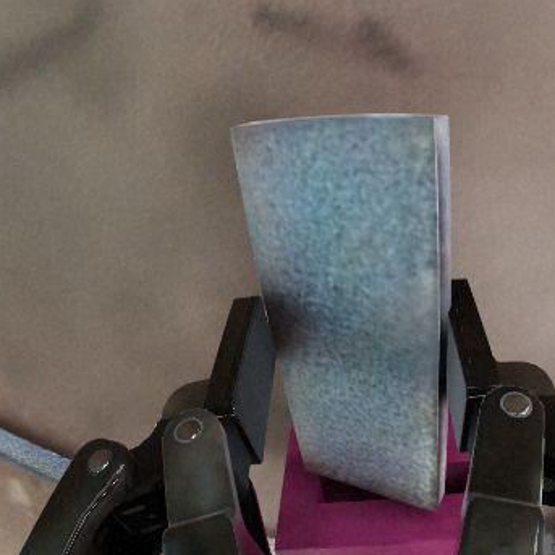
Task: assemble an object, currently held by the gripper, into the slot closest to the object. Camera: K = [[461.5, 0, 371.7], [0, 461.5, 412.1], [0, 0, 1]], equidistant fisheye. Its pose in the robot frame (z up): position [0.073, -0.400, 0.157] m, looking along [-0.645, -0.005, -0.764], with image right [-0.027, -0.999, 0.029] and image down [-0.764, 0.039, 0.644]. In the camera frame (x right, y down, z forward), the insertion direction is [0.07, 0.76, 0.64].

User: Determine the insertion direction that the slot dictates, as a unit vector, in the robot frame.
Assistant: [-1.00, -0.04, 0.00]
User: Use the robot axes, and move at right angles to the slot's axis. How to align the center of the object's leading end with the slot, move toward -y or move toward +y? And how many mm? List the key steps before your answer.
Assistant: Move to the right ≈ 8.0 mm, along [0.04, -1.00, -0.01]
Move further from the camera ≈ 0.1 mm, along [0.00, 0.01, -1.00]
y: 8.0 × -1.0 + 0.1 × 0.01 = -8.0 mm
So: -y, 8.0 mm
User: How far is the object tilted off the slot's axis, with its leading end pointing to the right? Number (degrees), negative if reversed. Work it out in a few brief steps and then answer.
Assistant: Leading end at (372, 482)
50 mm back along its center line: (357, 352)
If it were straight, that would be at (358, 351)
The difference has a component of 0.7 px to the left
At about 3.95 px/mm, that's 0.7 / 3.95 = 0.2 mm
Its back end leans asin(0.2 / 50) = 0° that way
So: 0
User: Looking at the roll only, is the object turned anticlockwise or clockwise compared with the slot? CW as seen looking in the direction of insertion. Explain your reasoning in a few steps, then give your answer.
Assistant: Across its leading end, its midline runs from (311, 462) to (440, 503)
Matched to the slot, that would run from (301, 486) to (444, 476)
So it's rolled about 27° clockwise
So: clockwise
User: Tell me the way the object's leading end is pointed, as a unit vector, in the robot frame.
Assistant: [-1.00, -0.05, 0.00]
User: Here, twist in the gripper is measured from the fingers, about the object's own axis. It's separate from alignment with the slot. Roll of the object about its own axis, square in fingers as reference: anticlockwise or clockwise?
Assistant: clockwise
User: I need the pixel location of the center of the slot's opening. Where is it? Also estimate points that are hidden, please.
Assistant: (397, 482)
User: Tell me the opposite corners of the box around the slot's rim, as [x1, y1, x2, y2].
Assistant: [316, 460, 480, 503]
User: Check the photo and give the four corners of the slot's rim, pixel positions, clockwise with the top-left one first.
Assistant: (318, 472), (472, 460), (480, 491), (316, 503)
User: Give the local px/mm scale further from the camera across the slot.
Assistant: 2.3
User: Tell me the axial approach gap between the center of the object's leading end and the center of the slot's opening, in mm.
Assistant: 1.0 mm
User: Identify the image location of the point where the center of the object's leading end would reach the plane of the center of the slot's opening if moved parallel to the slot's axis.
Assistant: (372, 484)
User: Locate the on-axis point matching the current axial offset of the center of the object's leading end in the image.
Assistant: (396, 480)
